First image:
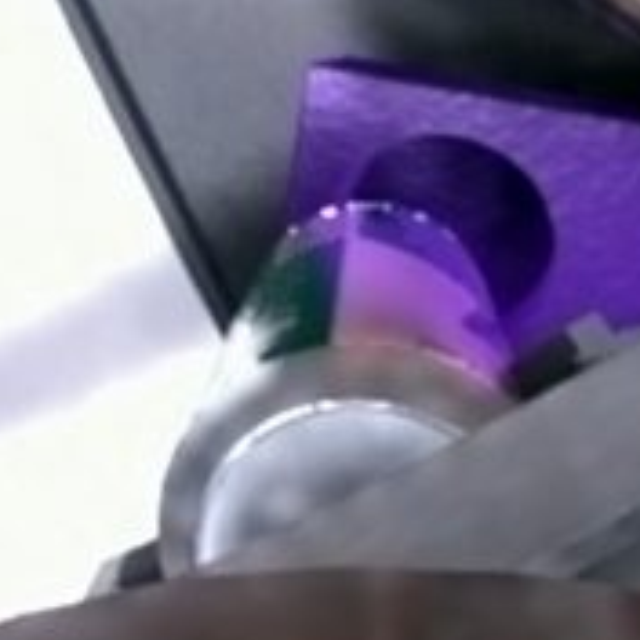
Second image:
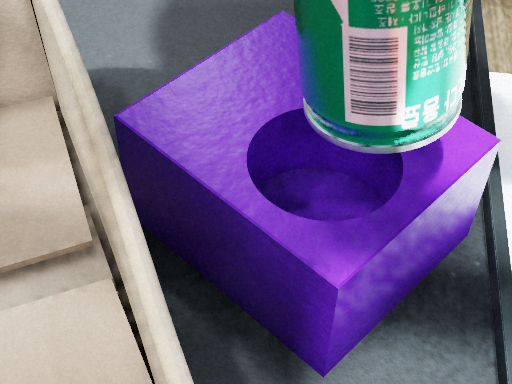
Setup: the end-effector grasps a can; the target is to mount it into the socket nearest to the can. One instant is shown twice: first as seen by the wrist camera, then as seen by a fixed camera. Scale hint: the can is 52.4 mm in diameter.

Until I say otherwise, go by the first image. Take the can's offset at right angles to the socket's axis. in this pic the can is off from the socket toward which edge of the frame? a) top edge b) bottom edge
b
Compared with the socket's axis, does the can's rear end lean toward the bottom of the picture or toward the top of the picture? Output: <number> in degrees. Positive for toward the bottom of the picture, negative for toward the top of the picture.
0
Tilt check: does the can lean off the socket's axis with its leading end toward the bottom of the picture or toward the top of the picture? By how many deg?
0°
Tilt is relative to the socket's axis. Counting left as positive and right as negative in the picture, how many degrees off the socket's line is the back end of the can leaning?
-8°
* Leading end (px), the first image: (369, 316)
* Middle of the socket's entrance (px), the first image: (439, 248)
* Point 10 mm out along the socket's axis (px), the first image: (434, 256)
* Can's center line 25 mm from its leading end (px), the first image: (368, 344)
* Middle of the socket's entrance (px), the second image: (324, 160)
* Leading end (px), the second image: (381, 102)
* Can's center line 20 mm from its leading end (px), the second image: (381, 52)
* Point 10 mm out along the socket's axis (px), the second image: (327, 140)
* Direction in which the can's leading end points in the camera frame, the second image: [0.10, 0.71, 0.70]
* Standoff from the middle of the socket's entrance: 26.4 mm
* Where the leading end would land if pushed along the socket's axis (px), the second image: (371, 157)
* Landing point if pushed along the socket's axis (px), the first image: (386, 291)
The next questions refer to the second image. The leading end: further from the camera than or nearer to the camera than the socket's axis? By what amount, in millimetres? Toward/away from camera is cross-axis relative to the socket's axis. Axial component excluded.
4.9 mm further
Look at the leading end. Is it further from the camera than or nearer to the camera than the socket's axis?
Further
